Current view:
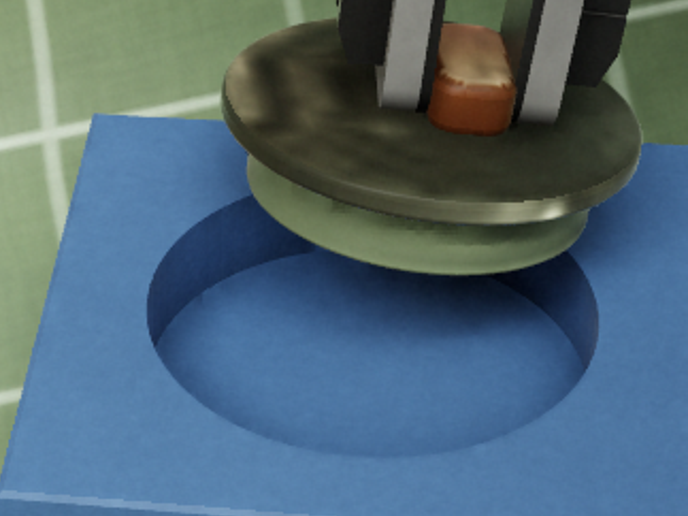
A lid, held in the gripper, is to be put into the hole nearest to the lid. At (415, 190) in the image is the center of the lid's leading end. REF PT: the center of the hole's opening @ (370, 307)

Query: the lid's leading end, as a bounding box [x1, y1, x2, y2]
[246, 114, 585, 276]

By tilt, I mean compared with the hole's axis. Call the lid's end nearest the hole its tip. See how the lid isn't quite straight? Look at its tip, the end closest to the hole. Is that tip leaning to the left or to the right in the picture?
Left

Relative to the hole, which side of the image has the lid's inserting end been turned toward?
Left

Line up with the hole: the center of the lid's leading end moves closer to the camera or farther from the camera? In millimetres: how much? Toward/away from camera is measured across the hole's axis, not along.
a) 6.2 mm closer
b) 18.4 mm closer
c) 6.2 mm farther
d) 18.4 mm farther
b

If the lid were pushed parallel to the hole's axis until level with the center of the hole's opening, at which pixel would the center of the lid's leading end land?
(412, 231)

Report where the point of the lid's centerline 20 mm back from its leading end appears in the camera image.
(438, 64)

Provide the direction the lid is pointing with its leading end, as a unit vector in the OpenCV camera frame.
[-0.07, 0.83, 0.55]

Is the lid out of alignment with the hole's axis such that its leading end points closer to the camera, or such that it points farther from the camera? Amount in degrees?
closer, 9 degrees

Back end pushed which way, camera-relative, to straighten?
Toward the camera.

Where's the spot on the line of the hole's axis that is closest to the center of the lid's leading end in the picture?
(372, 266)

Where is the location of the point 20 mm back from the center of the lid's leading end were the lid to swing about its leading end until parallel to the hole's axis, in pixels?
(424, 73)

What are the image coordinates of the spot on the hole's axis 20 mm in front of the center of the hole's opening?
(377, 191)
